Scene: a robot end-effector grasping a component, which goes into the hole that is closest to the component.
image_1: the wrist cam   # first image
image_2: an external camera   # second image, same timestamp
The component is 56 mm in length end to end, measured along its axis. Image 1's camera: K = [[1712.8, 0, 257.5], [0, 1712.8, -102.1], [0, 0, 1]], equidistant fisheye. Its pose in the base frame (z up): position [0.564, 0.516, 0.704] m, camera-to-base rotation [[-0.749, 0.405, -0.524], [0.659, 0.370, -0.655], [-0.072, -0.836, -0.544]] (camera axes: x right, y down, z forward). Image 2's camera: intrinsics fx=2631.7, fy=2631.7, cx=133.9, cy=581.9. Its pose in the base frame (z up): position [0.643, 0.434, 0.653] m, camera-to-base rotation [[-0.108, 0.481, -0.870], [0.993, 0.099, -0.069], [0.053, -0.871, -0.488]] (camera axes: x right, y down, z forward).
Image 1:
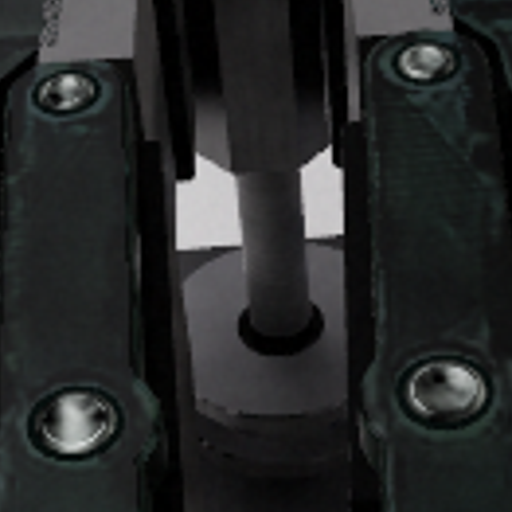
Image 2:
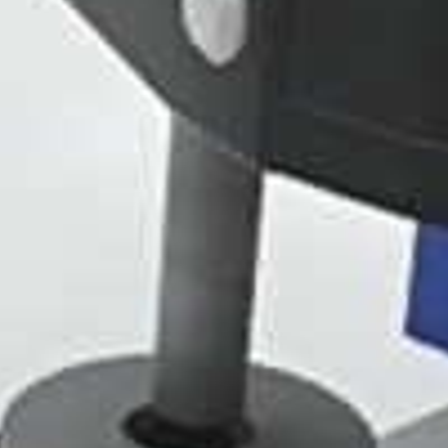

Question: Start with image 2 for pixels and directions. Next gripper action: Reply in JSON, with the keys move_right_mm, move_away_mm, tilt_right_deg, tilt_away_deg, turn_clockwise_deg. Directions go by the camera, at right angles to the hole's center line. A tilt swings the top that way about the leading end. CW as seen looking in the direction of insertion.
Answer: {"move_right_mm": -0.4, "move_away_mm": 0.3, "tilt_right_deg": 0, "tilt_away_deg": 0, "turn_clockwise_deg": 0}
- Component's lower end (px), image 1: (280, 320)
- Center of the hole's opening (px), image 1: (280, 324)
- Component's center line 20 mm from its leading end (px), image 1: (267, 171)
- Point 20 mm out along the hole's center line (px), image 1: (266, 175)
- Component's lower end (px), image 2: (196, 416)
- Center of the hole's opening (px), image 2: (189, 429)
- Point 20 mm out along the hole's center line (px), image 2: (210, 128)
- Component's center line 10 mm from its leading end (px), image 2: (208, 269)
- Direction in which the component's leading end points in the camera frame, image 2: [-0.06, 0.87, 0.49]
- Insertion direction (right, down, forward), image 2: [-0.05, 0.87, 0.49]
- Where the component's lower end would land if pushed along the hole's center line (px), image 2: (195, 431)
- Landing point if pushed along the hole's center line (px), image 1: (281, 328)
